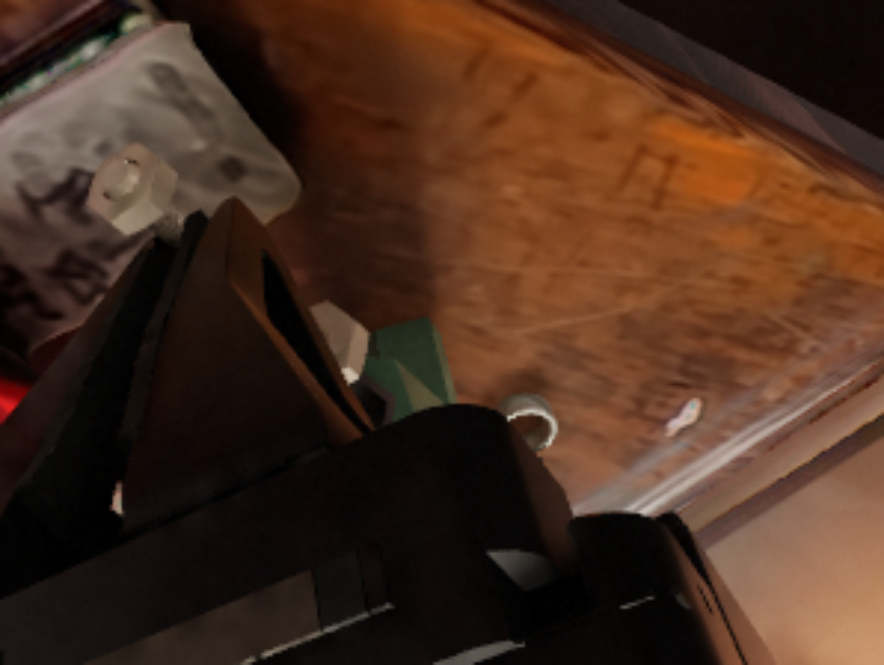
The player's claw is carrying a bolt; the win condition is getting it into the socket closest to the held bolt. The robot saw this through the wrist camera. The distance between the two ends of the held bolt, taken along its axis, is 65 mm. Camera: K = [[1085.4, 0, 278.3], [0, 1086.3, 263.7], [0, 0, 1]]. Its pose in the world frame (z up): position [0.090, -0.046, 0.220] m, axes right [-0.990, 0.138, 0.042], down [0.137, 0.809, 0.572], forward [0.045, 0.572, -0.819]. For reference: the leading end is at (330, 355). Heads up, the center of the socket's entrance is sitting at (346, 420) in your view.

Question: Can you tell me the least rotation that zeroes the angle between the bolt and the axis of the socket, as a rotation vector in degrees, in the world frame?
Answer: [-5, -3, -2]
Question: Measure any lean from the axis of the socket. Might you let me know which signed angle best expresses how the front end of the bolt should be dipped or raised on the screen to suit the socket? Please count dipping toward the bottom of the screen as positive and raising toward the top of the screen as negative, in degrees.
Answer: -5°
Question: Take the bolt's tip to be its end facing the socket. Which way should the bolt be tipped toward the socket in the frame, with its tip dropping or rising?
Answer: rising
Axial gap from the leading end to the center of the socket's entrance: 21.9 mm
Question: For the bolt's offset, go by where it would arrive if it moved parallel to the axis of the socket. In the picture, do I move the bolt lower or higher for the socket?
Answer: Move it lower in the picture.
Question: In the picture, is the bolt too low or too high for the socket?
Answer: It's too high in the picture.
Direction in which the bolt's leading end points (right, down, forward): [0.49, 0.44, 0.75]
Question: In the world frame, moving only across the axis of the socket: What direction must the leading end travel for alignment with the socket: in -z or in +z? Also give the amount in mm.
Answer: 3.3 mm +z
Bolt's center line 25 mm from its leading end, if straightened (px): (271, 307)
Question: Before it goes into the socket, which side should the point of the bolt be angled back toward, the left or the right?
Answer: It should be angled back toward the left.
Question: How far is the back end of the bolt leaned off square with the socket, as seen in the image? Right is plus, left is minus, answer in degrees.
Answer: -4°
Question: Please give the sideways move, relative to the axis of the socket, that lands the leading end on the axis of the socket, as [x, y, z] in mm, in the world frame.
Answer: [6.2, 4.2, 3.3]
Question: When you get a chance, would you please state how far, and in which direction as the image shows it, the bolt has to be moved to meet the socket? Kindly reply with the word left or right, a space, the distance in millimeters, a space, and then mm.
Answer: left 6.0 mm
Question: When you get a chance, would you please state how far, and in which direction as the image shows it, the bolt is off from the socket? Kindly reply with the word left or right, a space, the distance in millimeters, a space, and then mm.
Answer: right 6.0 mm
